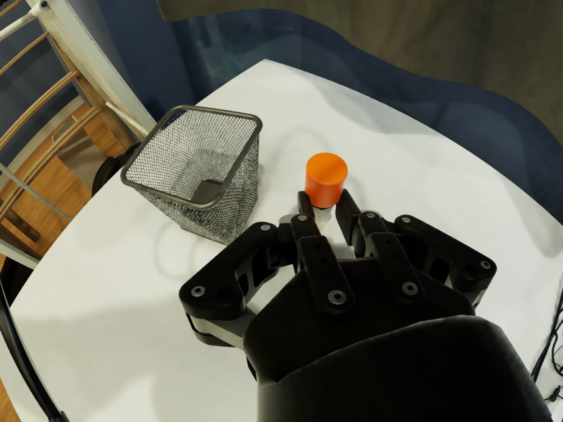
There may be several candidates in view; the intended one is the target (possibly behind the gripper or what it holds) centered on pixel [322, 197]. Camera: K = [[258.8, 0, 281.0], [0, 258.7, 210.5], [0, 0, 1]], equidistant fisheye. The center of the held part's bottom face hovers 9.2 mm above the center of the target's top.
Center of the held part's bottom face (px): [322, 192]
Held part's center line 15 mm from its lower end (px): [325, 179]
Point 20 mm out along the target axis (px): [325, 181]
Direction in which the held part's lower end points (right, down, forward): [0.03, 0.49, 0.87]
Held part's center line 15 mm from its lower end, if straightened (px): [325, 179]
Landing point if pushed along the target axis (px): [321, 199]

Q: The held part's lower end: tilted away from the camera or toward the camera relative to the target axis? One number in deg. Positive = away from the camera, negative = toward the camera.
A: -1

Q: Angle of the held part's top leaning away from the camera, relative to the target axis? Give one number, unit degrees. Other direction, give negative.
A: 1

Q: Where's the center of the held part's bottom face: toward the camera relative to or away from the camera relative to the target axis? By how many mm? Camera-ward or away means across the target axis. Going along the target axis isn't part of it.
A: 1.7 mm toward

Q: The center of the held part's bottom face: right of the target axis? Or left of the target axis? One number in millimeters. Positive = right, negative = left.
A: -0.5
